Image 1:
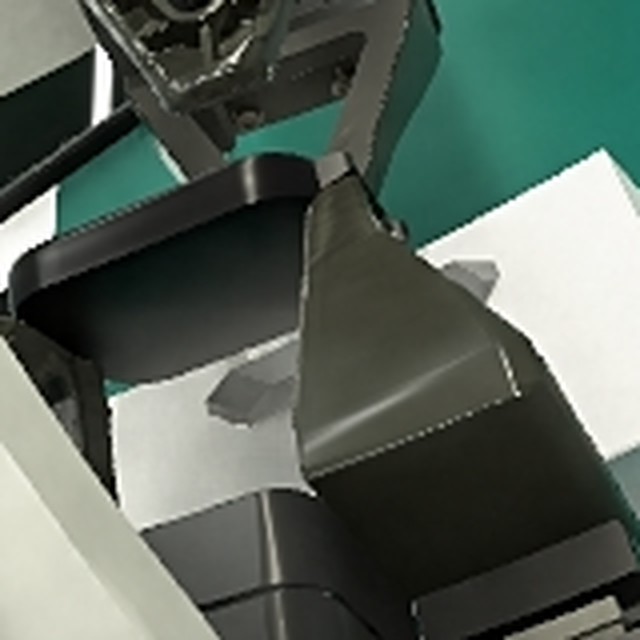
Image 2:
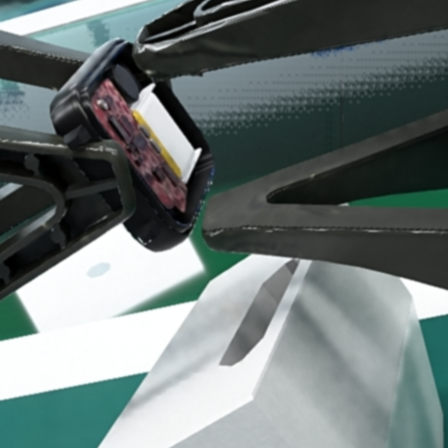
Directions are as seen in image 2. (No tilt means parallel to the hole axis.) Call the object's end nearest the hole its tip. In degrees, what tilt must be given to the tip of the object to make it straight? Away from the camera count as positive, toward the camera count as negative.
-9°
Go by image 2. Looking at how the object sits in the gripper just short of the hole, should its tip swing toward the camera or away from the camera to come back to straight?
Its tip should swing 9° toward the camera.
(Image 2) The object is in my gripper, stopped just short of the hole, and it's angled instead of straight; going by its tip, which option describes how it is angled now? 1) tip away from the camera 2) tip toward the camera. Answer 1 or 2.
1
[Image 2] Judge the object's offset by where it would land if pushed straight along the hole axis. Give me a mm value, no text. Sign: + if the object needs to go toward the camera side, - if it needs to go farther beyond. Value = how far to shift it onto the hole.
3
